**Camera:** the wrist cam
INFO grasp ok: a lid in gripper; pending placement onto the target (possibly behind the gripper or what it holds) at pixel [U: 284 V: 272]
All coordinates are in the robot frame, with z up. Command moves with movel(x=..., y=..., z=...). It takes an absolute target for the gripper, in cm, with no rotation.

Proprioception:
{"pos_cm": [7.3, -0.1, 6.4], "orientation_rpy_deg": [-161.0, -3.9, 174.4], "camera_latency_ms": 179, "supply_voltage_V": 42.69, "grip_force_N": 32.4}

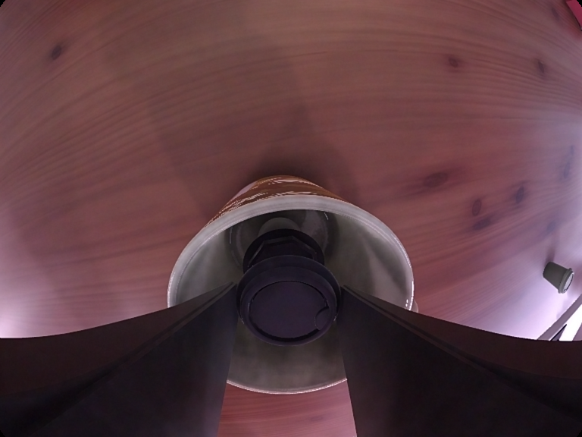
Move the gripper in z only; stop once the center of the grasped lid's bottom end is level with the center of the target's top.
movel(x=7.3, y=-0.1, z=4.3)
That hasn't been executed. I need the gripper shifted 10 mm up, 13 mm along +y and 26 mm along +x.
movel(x=9.9, y=1.2, z=7.4)
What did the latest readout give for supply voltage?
42.69 V
